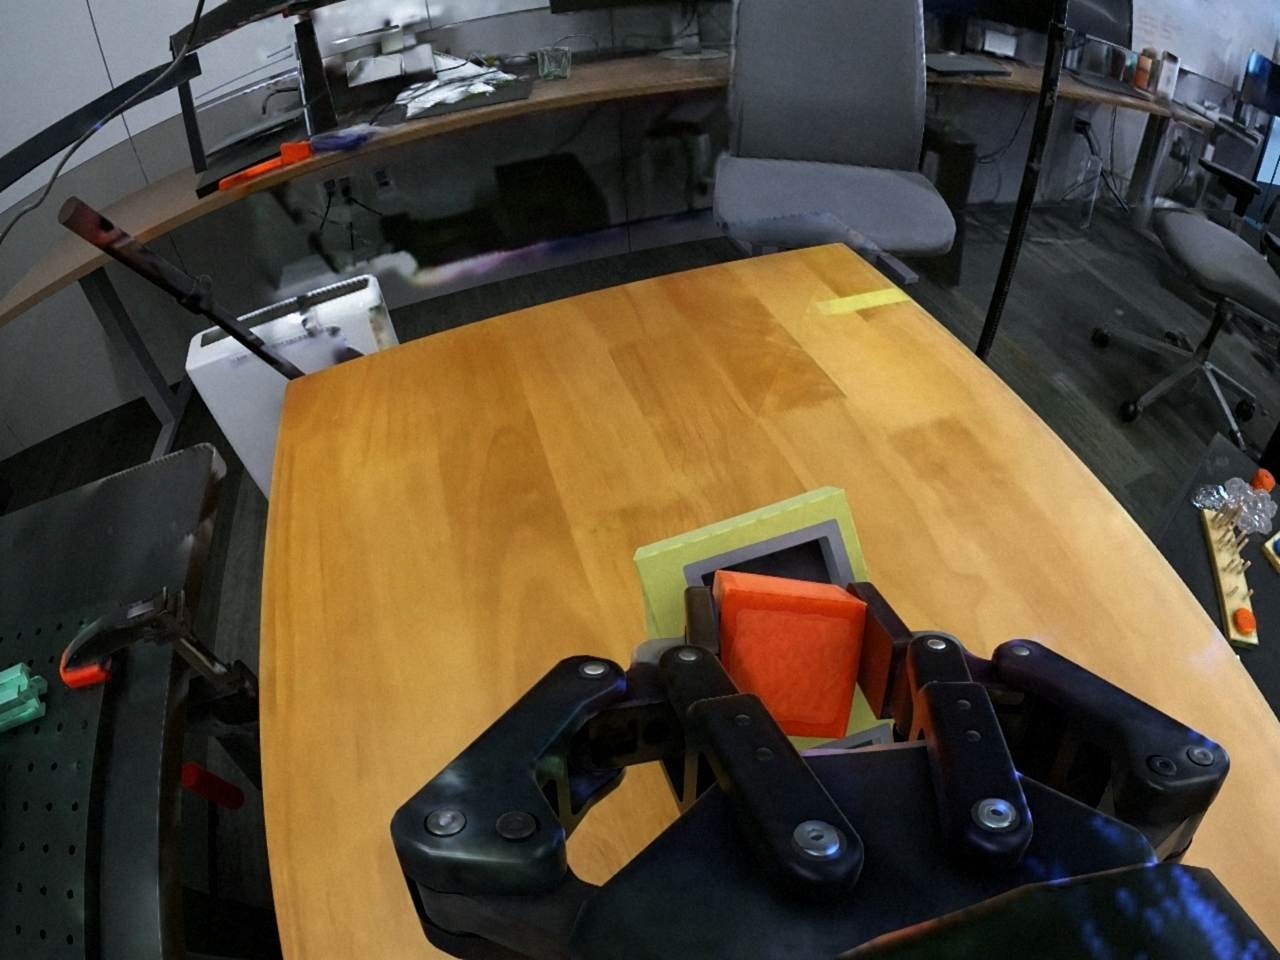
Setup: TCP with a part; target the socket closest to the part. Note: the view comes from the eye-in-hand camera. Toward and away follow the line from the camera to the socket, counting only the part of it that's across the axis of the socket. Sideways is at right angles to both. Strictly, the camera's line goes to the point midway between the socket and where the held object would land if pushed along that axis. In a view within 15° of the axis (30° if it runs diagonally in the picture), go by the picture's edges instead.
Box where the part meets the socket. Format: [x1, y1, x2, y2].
[590, 440, 940, 790]
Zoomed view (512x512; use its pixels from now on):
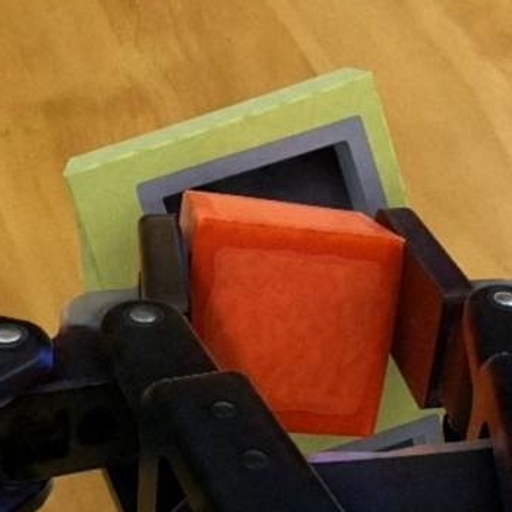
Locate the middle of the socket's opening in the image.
(282, 259)
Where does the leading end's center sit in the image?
(260, 292)
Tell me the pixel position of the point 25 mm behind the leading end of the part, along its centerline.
(285, 327)
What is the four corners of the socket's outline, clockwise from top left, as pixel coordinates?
(159, 198), (347, 135), (397, 315), (217, 377)
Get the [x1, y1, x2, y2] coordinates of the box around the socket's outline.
[159, 135, 397, 377]
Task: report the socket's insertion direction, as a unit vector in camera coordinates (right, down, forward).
[0.06, -0.03, 1.00]
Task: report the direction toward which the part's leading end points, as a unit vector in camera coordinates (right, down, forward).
[0.03, 0.00, 1.00]
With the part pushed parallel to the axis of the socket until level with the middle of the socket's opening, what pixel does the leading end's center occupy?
(253, 277)
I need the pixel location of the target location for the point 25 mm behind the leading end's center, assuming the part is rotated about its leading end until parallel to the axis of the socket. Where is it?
(281, 332)
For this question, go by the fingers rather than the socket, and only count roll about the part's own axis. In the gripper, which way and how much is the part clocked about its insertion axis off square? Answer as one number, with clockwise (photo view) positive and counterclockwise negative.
7°
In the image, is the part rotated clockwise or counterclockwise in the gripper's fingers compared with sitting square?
clockwise
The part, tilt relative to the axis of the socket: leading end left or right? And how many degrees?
left, 3°
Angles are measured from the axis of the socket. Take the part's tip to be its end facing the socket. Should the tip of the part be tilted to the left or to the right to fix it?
The tip should be tilted to the right.
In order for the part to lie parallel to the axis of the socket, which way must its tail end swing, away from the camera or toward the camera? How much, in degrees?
away, 1°
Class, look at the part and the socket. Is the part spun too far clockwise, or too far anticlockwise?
clockwise
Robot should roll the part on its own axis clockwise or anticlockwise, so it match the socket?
anticlockwise
